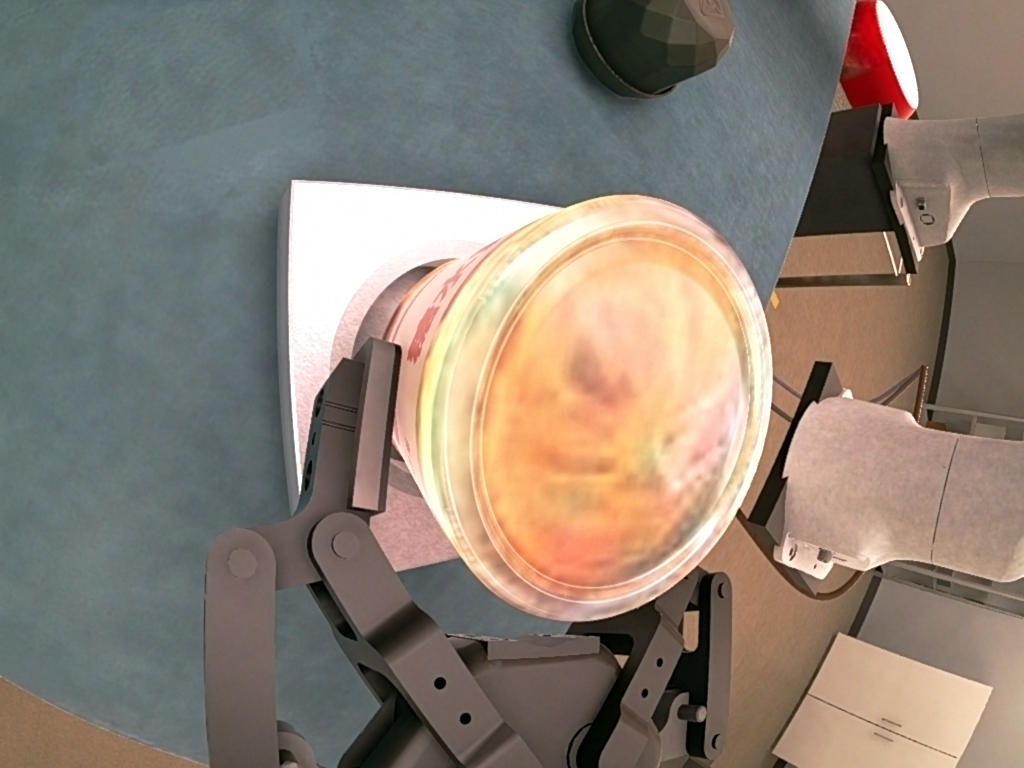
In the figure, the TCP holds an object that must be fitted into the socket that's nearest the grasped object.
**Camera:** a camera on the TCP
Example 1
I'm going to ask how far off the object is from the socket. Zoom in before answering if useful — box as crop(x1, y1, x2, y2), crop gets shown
crop(230, 0, 840, 610)
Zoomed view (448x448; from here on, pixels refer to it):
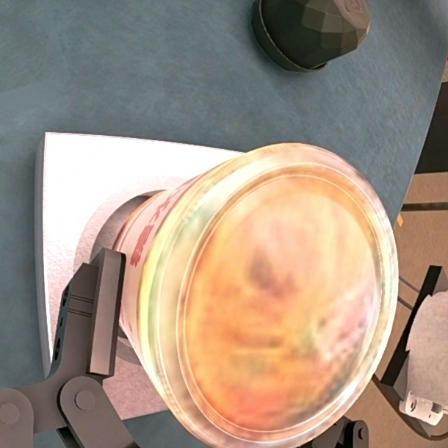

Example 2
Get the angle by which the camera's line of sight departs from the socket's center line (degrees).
27°

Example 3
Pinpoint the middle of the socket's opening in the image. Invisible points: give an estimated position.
(169, 273)

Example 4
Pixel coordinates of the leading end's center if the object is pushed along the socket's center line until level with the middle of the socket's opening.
(156, 269)

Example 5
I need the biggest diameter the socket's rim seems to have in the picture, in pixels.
165 px

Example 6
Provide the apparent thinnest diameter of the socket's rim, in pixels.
147 px

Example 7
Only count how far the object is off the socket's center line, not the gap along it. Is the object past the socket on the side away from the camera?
No

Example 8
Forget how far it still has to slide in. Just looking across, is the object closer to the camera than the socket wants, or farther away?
closer

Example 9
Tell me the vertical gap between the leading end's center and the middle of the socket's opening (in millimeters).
37 mm

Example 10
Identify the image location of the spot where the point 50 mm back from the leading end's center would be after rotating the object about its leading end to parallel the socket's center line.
(276, 289)

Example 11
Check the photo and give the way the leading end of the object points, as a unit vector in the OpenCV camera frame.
[-0.48, -0.15, 0.87]

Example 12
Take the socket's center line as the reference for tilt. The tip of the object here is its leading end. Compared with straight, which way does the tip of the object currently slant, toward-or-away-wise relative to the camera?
Away from the camera

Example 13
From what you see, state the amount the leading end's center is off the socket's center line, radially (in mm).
7 mm
